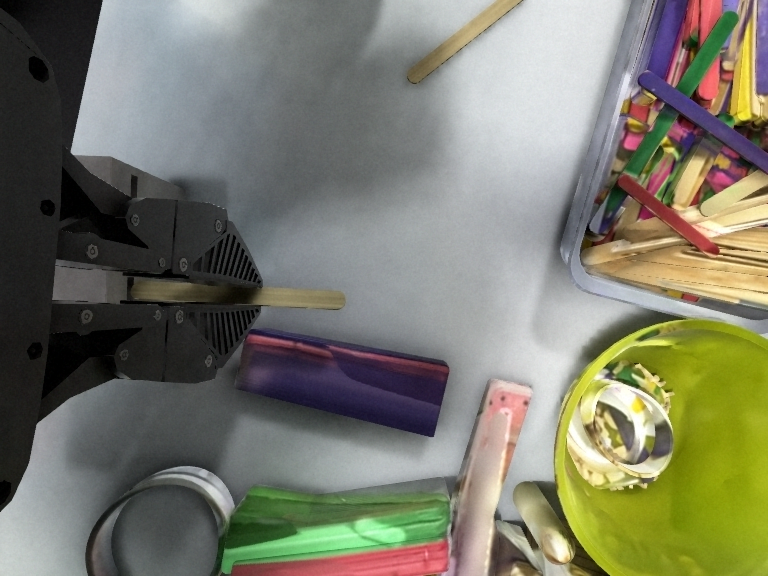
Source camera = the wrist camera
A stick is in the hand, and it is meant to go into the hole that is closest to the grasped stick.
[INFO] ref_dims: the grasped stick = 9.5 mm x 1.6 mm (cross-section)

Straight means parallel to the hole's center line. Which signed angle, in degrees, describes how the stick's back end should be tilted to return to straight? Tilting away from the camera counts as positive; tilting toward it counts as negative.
+2°

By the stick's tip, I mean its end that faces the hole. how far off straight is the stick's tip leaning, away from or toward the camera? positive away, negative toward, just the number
+2°

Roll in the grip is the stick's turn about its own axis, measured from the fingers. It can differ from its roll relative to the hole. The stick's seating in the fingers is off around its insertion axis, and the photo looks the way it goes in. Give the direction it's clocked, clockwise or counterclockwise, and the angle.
clockwise, 19°

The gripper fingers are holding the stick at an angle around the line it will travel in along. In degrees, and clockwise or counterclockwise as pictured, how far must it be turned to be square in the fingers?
19 degrees, counterclockwise

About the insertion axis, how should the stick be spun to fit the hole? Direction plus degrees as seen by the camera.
CCW 22°

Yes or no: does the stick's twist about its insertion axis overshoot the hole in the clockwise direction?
Yes

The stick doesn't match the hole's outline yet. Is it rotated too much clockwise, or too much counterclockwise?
It's rotated too much clockwise.
